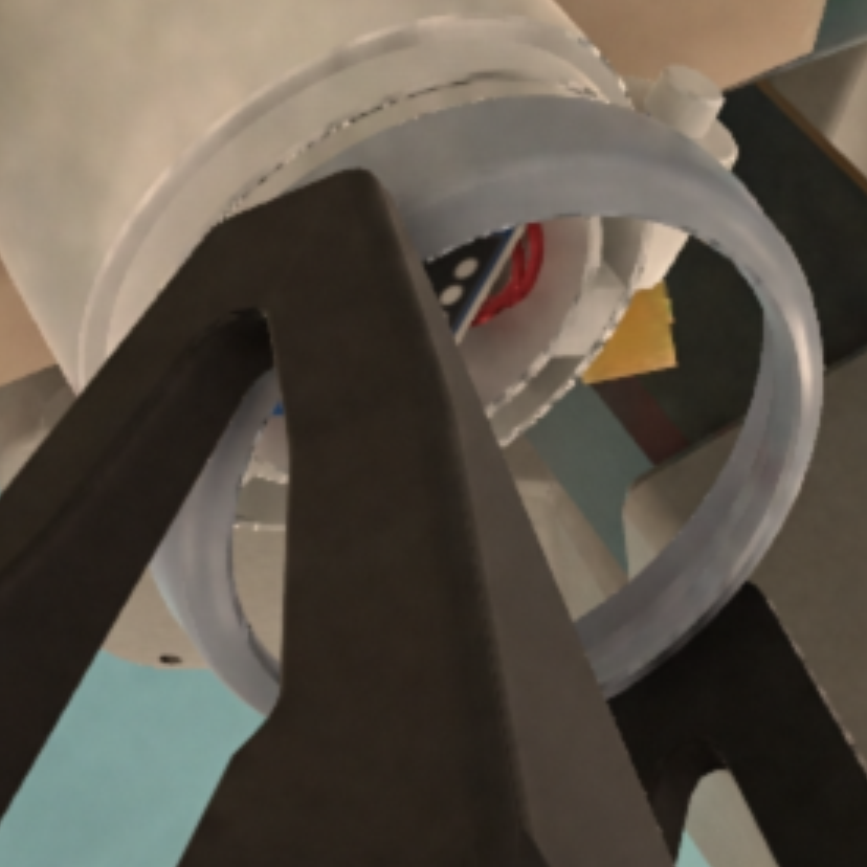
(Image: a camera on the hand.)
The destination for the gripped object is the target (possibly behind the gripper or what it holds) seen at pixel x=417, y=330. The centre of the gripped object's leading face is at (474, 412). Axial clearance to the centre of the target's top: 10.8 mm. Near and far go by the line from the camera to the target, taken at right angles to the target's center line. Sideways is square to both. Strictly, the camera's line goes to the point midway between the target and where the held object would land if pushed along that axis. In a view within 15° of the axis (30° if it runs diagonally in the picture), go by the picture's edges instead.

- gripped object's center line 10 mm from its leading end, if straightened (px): (534, 496)
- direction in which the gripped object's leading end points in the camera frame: [-0.38, -0.42, 0.82]
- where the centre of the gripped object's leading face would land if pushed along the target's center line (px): (415, 329)
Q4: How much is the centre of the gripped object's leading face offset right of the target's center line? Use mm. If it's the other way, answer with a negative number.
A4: 0
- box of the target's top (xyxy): [148, 97, 656, 532]
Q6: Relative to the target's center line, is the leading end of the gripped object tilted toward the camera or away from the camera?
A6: away
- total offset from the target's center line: 0 mm
